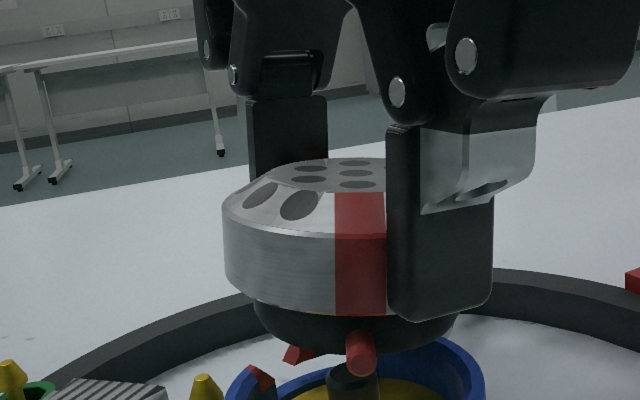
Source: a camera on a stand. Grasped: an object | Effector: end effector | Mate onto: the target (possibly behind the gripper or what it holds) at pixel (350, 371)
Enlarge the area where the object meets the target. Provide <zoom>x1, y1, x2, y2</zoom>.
<zoom>170, 30, 540, 400</zoom>
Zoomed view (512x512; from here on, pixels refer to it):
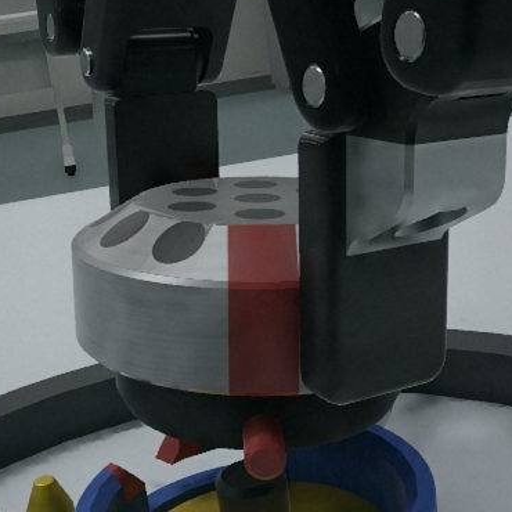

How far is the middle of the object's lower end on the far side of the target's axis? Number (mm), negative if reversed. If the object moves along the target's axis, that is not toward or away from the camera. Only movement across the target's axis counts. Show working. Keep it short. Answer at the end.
Leading end at (258, 392), target at (249, 473)
Gap along the axis ≈ 8.3 mm
Pushed straight on, it lands at (263, 434)
Its miss has a component of 36.4 px away from the camera
Scale that way ≈ 2.84 px/mm
Offset = 36.4 / 2.84 = 12.8 mm
Final answer: 12.8

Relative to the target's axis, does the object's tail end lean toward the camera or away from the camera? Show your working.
If it were straight, the object would be seen about 65° from end-on
It's seen about 67° from end-on
Its tail end leans 67 - 65 = 2° away from the camera, so its leading end points toward the camera
Final answer: Away
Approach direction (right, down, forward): [0.13, 0.95, 0.27]
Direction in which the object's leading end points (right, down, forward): [0.02, 0.97, 0.23]
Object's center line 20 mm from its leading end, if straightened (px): (244, 286)
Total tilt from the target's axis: 7°
